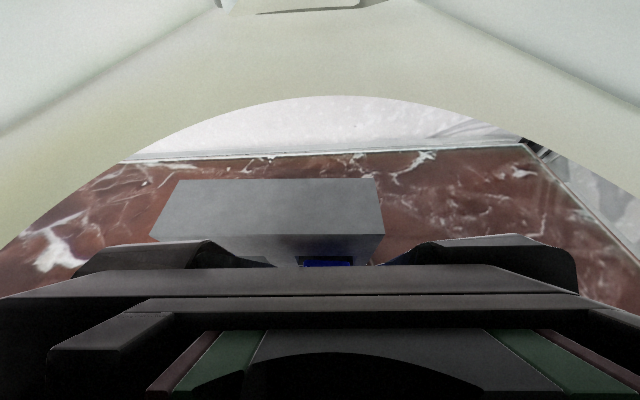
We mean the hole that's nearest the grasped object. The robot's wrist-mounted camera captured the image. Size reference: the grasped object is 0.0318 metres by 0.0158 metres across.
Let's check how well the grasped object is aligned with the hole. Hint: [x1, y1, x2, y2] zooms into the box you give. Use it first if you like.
[270, 200, 390, 320]
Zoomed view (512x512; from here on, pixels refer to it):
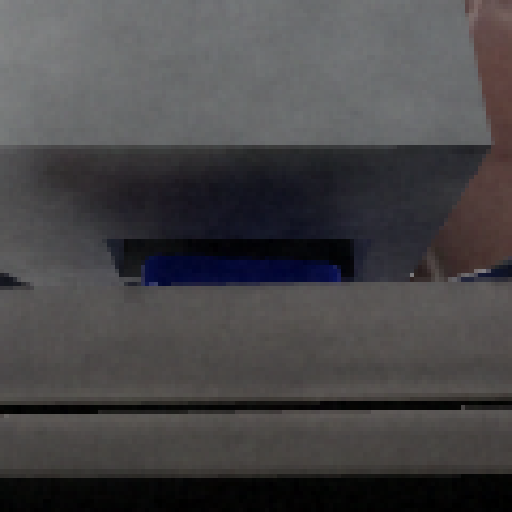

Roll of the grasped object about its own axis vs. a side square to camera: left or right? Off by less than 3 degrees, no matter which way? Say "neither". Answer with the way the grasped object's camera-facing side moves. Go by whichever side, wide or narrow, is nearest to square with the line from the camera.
Right

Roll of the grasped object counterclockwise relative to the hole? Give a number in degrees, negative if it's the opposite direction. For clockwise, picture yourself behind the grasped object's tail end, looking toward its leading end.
-9

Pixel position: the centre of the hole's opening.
x=237, y=260

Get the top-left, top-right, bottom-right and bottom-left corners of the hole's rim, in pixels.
x=104, y=238, x=372, y=238, x=355, y=279, x=120, y=278

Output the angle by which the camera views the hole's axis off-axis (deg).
73 degrees

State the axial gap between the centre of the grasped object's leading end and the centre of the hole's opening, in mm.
0.6 mm

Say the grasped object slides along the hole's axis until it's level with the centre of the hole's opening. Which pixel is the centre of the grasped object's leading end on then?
x=240, y=263
